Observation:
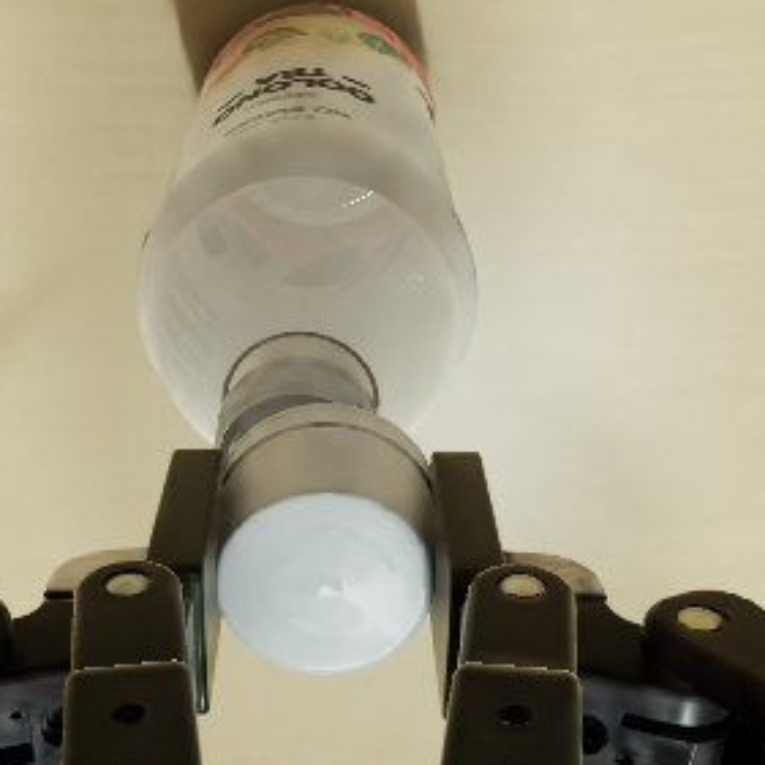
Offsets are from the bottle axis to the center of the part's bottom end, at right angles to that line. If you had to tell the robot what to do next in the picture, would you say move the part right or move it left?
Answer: I'd say move it left.
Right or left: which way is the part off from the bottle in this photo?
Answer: It's off to the right.
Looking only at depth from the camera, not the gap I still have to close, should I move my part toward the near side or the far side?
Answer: Toward the far side.
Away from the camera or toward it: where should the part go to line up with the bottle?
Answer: Away from it
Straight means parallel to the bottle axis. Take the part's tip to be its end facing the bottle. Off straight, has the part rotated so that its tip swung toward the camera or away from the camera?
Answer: Away from the camera
